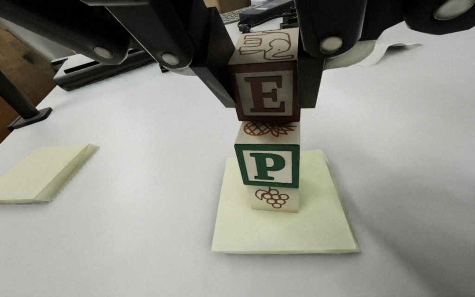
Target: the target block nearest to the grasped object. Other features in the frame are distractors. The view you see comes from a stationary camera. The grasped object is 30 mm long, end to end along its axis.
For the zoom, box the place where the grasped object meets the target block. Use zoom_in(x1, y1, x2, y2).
zoom_in(170, 10, 370, 210)
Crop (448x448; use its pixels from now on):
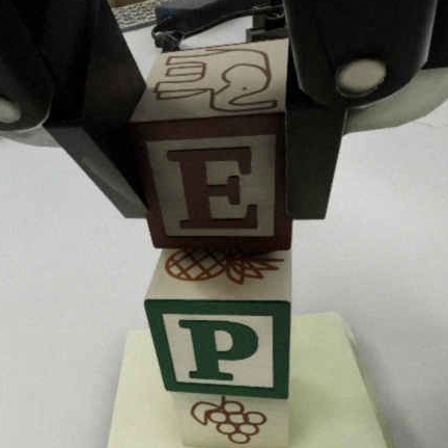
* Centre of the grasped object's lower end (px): (227, 206)
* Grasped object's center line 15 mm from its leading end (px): (222, 148)
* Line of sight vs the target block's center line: 55°
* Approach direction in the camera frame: [0.18, 0.75, 0.64]
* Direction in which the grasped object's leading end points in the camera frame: [0.19, 0.63, 0.75]
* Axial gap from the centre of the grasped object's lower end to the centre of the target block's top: 5.3 mm
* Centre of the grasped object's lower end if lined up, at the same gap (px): (219, 237)
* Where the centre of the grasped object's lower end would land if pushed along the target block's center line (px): (229, 225)
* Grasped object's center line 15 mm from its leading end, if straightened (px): (222, 143)

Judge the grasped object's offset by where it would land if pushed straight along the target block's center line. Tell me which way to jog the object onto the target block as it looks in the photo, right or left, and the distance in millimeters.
Left, 2.2 millimeters

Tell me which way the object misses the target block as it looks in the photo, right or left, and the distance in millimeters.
Right, 2.2 millimeters

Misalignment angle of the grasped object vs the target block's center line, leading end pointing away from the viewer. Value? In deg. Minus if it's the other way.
9

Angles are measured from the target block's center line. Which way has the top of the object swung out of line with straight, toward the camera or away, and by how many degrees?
Toward the camera, 9°

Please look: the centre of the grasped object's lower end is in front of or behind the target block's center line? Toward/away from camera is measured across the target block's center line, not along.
Behind

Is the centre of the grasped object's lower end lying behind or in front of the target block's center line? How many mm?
Behind, 13.1 mm

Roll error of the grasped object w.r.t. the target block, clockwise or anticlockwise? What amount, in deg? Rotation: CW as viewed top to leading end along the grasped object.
Clockwise, 1°
